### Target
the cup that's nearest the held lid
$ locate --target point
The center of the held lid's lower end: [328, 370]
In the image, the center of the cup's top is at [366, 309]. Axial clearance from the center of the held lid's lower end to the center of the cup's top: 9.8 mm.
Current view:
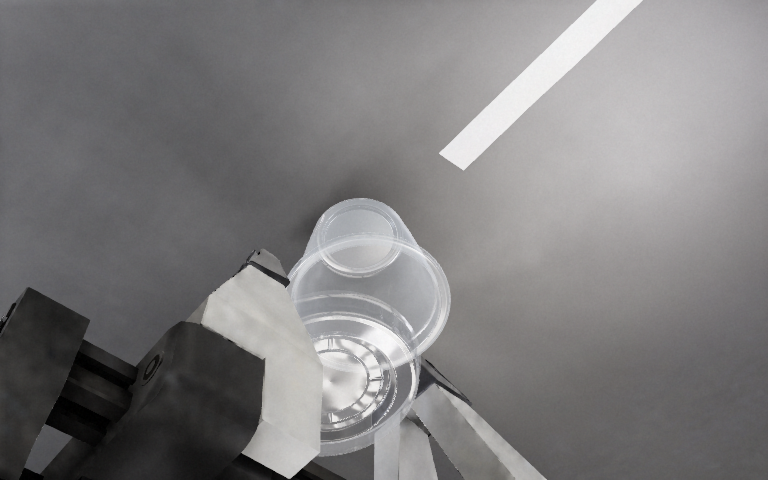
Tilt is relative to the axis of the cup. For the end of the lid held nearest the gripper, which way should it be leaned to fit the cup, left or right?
left
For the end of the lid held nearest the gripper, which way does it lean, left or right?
right
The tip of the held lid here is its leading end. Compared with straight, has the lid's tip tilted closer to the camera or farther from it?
Farther from the camera.
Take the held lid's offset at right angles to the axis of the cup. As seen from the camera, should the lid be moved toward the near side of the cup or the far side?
near
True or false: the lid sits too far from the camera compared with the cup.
True
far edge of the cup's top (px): [369, 375]
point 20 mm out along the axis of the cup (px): [371, 360]
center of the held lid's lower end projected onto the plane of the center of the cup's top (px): [328, 346]
